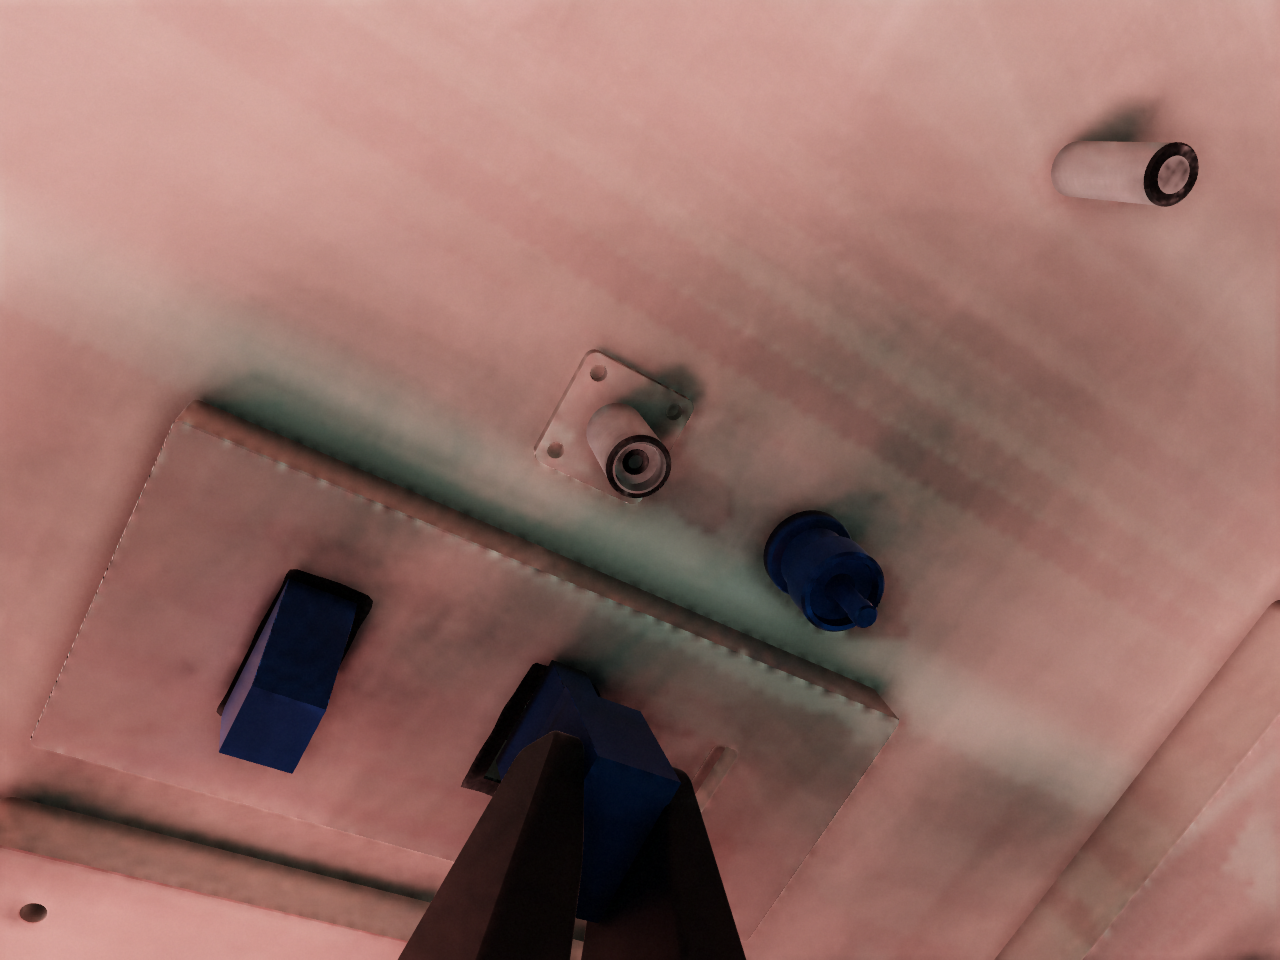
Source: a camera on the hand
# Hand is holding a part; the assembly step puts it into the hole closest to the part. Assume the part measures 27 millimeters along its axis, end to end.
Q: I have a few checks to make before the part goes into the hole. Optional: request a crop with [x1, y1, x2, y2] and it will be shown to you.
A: [280, 530, 690, 940]
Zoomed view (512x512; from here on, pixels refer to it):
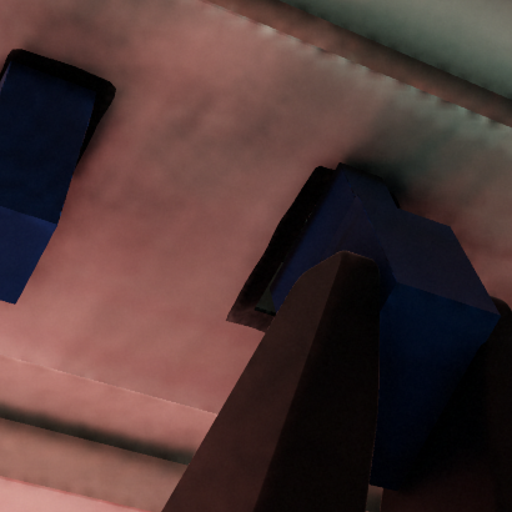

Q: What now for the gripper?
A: Tilt the part's rear end 5° left, pivoting on its leading end. Shift the part 1.9 mm left and 3.7 mm away from the camera. Then guide it straight in.
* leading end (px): (337, 236)
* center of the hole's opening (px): (325, 261)
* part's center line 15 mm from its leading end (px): (367, 314)
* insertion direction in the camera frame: [-0.22, -0.35, 0.91]
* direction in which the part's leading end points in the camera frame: [-0.30, -0.30, 0.90]

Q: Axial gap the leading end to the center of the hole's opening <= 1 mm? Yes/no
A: yes
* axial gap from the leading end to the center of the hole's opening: 1.0 mm
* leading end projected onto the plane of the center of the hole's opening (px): (335, 231)
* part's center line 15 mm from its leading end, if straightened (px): (356, 321)
